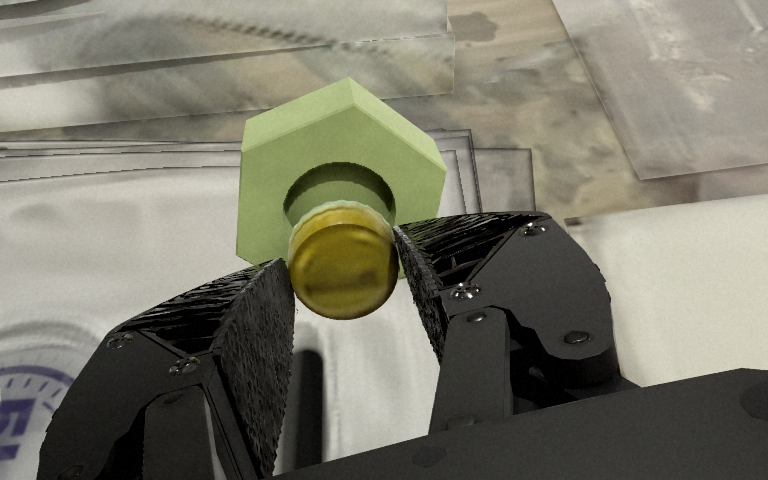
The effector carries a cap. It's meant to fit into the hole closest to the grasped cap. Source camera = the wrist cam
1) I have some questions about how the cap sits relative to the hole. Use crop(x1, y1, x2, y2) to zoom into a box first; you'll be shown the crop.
crop(250, 120, 460, 330)
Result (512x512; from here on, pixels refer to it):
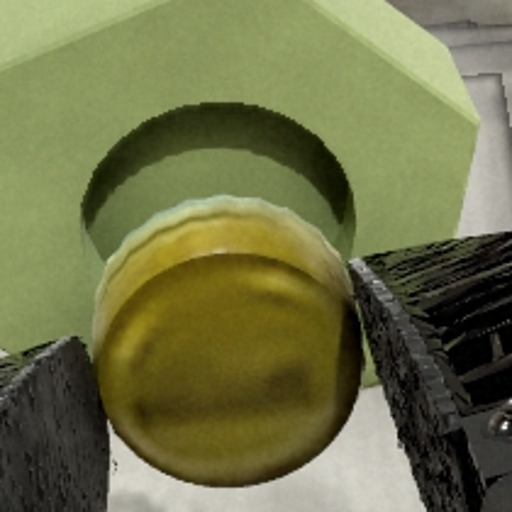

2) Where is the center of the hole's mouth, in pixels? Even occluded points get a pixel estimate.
(219, 229)

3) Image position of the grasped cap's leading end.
(225, 317)

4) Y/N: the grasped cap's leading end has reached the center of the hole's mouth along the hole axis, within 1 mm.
no

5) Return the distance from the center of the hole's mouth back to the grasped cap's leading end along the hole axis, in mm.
17.3

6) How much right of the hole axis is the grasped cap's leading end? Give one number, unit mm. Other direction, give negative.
-0.4

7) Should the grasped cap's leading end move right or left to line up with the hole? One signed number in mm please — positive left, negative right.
-0.4

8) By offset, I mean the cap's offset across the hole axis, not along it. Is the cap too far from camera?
Yes

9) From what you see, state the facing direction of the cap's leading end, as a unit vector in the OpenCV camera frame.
[-0.10, -0.41, 0.91]

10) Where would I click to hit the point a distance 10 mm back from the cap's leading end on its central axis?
(229, 358)

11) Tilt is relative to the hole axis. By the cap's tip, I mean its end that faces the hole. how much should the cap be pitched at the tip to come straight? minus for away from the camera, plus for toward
+6°

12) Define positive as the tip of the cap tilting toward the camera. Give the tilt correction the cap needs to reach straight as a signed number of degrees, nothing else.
6

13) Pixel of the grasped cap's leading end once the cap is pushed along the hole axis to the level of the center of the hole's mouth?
(216, 241)

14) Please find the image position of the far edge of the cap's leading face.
(238, 432)

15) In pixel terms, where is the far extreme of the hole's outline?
(232, 346)

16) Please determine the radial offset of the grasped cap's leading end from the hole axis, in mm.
1.6
